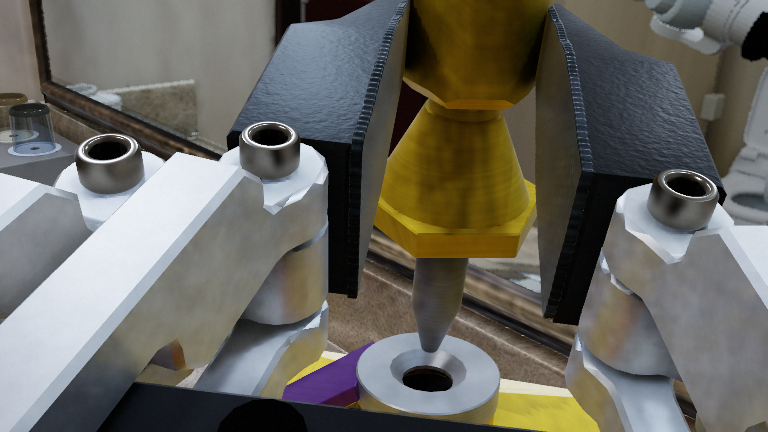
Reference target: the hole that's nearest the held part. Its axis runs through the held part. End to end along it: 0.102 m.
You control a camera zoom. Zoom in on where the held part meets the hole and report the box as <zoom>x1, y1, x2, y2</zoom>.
<zoom>350, 232, 550, 432</zoom>
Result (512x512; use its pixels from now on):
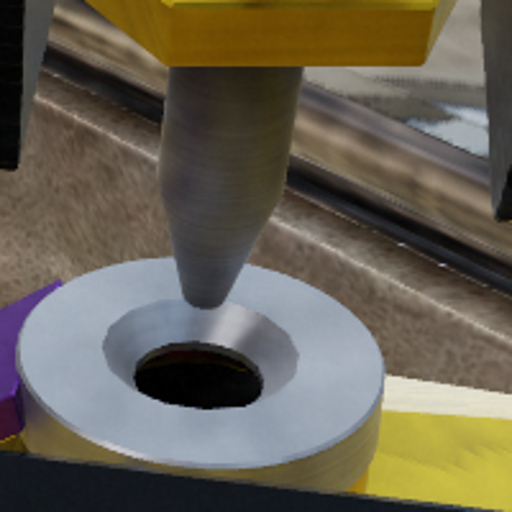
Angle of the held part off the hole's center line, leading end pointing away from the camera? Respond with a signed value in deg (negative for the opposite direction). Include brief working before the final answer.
Leading end at [204, 294]
20 mm back along its center line: [232, 94]
If it were straight, that would be at [219, 71]
The difference has a component of 18.6 px towards the camera
At about 5.62 px/mm, that's 18.6 / 5.62 = 3.3 mm
Its upper end leans asin(3.3 / 20) = 9° that way, so its leading end points away from the camera
Answer: 9
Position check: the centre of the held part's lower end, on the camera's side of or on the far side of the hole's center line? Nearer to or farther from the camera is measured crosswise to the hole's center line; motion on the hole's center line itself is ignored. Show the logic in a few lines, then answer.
Leading end at [204, 294], hole at [200, 351]
Gap along the axis ≈ 4.4 mm
Pushed straight in, it lands at [200, 340]
Its miss has a component of 11.3 px away from the camera
Scale that way ≈ 6.84 px/mm
Offset = 11.3 / 6.84 = 1.7 mm
Answer: Far side
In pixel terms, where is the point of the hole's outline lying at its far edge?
[203, 302]
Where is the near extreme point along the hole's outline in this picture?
[196, 404]
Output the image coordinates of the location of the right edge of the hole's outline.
[291, 359]
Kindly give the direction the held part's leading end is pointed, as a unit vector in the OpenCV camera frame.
[-0.07, 0.85, 0.52]
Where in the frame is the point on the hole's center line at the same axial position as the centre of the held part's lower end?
[203, 305]
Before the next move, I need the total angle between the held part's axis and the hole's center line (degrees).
10 degrees
